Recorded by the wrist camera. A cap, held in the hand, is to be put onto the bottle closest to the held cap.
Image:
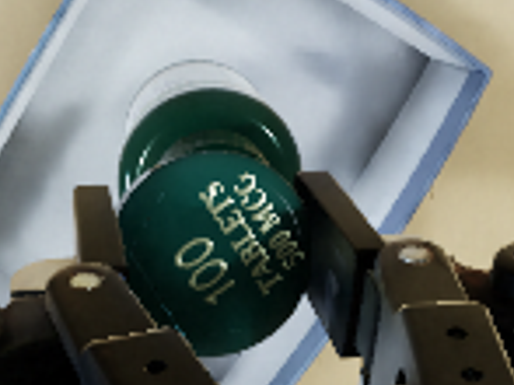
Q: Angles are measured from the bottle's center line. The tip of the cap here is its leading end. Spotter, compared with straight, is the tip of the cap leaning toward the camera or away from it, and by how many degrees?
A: Away from the camera, 11°
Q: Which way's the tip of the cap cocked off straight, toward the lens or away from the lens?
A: Away
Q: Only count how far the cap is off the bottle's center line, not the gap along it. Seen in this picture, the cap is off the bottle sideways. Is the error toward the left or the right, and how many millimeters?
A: Toward the left, 5.9 mm
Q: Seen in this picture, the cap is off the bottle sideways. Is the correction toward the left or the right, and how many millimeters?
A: Toward the right, 5.9 mm
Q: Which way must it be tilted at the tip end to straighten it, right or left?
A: right
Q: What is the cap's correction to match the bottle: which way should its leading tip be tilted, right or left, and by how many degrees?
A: Right, 9 degrees
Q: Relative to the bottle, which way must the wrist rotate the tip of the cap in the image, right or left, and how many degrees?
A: Right, 9 degrees
